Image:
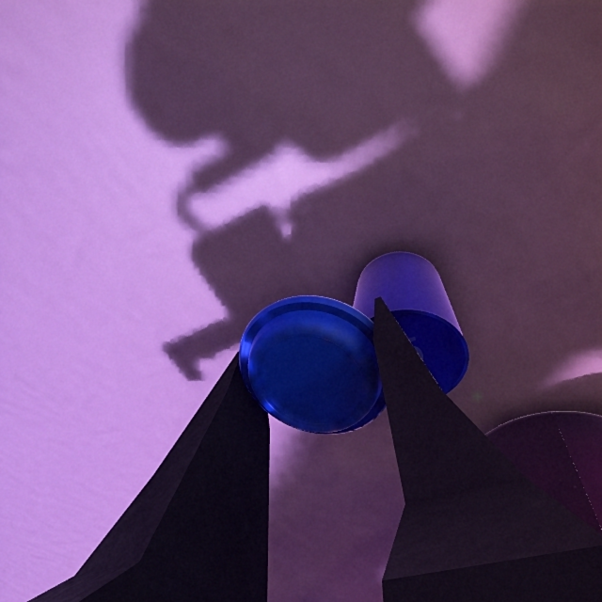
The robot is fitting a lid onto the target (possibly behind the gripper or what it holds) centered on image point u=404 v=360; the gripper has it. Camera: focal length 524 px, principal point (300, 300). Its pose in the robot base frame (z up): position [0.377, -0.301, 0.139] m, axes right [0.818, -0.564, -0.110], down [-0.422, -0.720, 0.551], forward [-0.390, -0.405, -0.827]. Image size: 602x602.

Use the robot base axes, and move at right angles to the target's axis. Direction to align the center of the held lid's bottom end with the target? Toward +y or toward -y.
-y

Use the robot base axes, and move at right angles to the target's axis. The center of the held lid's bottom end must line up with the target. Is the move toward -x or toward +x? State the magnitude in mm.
16.7 mm +x

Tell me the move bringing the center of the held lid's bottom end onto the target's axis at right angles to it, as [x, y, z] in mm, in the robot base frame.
[16.7, -13.5, 0.0]

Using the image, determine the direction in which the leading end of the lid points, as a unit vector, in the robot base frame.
[0.04, -0.18, -0.98]

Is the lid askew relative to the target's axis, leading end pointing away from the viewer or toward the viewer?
away

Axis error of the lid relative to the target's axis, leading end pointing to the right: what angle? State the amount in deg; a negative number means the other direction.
+7.2

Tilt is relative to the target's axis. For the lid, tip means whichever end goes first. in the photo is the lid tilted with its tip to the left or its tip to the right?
right

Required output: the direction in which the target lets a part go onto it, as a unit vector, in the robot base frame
[0.00, 0.00, -1.00]

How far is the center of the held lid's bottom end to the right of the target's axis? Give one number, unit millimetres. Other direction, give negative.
-21.3

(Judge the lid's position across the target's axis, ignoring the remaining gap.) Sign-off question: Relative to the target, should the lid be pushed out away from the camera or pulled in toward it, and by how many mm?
Out away from the camera, 2.7 mm

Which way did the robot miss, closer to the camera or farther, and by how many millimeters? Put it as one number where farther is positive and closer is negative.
-2.7 mm

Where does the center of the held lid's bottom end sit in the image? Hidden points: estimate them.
(316, 365)

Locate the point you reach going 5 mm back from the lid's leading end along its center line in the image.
(312, 376)

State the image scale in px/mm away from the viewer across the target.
3.1

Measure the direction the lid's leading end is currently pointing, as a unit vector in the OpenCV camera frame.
[0.24, -0.43, 0.87]

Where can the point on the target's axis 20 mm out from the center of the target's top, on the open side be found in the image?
(409, 420)

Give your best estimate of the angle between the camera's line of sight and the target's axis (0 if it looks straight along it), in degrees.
40.0

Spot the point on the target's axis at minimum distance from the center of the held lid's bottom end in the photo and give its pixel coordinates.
(406, 377)

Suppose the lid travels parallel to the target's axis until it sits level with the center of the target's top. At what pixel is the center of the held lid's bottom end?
(318, 349)

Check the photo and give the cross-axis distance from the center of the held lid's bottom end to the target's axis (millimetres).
21.5

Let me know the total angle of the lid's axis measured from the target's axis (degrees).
10.5
